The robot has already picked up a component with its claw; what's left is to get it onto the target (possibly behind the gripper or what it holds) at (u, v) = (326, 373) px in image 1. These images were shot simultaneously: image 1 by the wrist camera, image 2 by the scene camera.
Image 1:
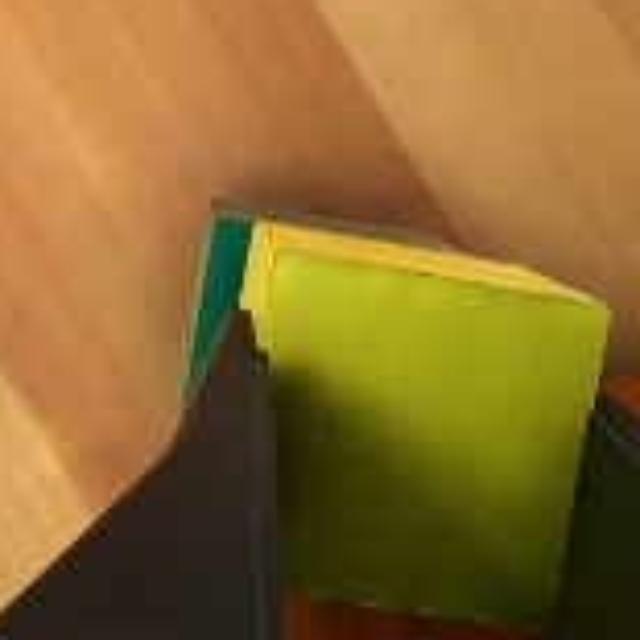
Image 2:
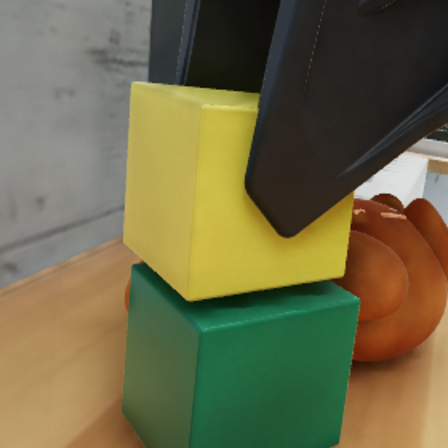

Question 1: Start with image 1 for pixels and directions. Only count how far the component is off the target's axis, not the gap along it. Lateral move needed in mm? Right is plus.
-4 mm
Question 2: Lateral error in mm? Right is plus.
4 mm
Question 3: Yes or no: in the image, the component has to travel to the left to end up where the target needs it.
Yes
